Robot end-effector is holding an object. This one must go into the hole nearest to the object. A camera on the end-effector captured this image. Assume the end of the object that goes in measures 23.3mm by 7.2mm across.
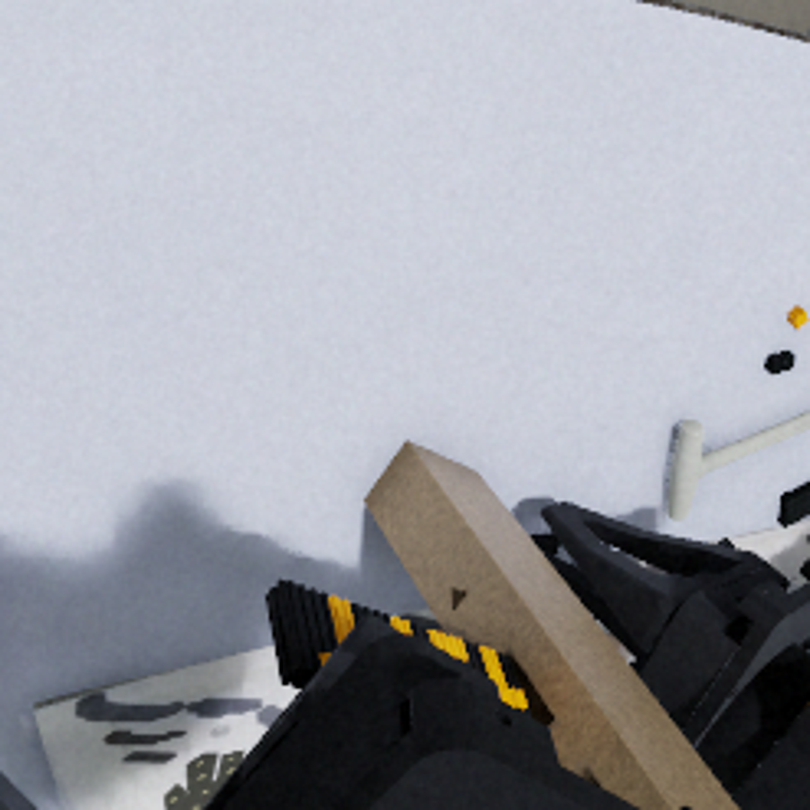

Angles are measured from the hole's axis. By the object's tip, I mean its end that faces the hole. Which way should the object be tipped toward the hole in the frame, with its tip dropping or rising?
rising

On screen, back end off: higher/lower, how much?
Higher, 2.6°

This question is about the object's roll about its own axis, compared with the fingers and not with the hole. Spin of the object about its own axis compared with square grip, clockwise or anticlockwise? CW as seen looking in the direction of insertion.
Clockwise

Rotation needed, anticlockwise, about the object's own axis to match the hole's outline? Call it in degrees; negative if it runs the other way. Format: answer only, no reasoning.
+13.0

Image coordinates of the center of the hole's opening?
[522, 696]

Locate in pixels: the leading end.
[515, 697]

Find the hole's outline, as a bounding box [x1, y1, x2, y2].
[492, 653, 555, 741]

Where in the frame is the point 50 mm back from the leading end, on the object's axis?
[375, 657]

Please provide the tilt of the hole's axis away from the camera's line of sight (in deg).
41.3°

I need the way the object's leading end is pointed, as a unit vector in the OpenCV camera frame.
[0.70, 0.29, 0.65]

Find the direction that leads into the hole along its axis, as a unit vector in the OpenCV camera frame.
[0.72, 0.25, 0.65]

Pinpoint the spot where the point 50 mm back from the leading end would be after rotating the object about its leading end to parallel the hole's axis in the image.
[371, 666]

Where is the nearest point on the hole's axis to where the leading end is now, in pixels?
[515, 695]

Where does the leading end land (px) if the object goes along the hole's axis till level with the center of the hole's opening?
[522, 699]
